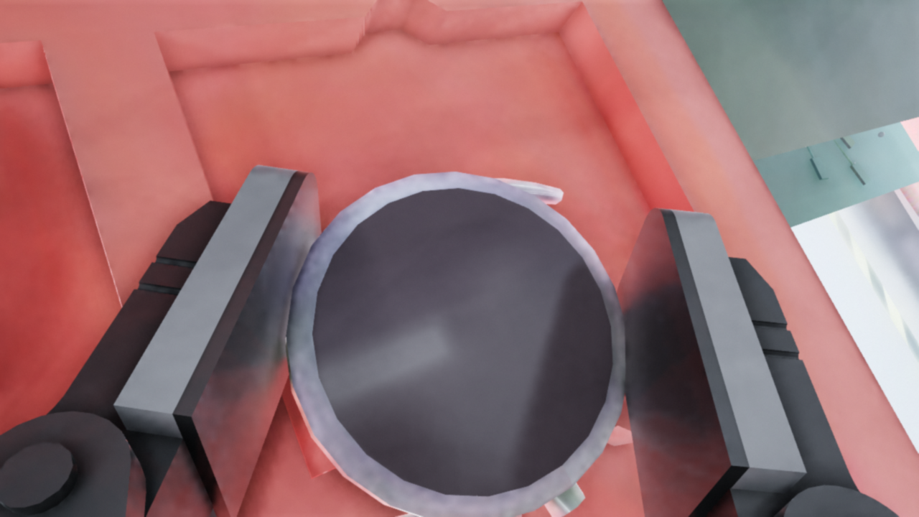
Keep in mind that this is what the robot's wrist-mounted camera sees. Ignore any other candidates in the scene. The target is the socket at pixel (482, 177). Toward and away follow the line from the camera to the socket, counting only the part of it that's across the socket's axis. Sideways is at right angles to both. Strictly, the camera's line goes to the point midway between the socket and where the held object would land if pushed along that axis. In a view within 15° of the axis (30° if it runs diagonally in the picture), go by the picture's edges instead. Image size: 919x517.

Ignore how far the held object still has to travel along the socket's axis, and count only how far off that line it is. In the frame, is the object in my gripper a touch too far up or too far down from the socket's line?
down
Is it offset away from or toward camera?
Toward
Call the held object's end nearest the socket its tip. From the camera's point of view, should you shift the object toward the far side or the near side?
The far side
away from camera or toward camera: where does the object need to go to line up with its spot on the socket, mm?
away from camera, 31 mm
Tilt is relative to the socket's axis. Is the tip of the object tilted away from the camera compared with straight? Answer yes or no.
yes
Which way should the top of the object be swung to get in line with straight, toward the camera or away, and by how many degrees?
Away from the camera, 6°
